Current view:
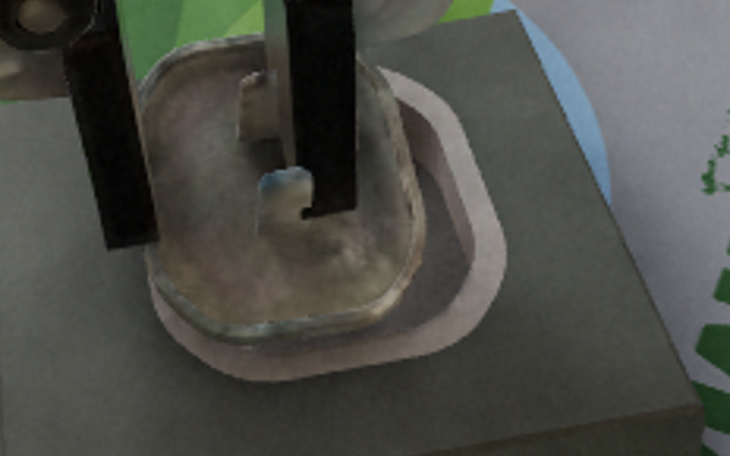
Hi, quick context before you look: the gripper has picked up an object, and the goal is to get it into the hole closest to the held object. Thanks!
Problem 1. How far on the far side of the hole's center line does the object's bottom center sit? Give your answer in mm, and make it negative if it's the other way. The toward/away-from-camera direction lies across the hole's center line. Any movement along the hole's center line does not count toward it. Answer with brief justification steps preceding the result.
Bottom at [272, 184], hole at [311, 207]
Gap along the axis ≈ 7.0 mm
Pushed straight in, it lands at [277, 222]
Its miss has a component of 11.5 px toward the camera
Scale that way ≈ 6.01 px/mm
Offset = 11.5 / 6.01 = 1.9 mm
Answer: -1.9
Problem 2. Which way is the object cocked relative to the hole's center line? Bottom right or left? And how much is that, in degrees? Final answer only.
left, 5°
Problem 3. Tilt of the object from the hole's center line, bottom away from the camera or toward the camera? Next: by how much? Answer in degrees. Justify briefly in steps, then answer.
If it were straight, the object would be seen about 43° from end-on
It's seen about 24° from end-on
Its upper end leans 43 - 24 = 19° toward the camera, so its bottom points away from the camera
Answer: away, 19°
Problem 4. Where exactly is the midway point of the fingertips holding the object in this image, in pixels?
[219, 171]
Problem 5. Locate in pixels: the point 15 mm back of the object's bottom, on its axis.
[275, 131]
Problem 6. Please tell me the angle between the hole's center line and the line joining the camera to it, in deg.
42°
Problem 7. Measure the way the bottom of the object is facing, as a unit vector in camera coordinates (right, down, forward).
[0.05, 0.55, 0.83]
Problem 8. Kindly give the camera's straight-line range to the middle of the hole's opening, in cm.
20.4 cm
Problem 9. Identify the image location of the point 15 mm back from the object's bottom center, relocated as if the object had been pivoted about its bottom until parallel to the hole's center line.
[259, 97]
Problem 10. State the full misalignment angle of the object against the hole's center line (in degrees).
20°
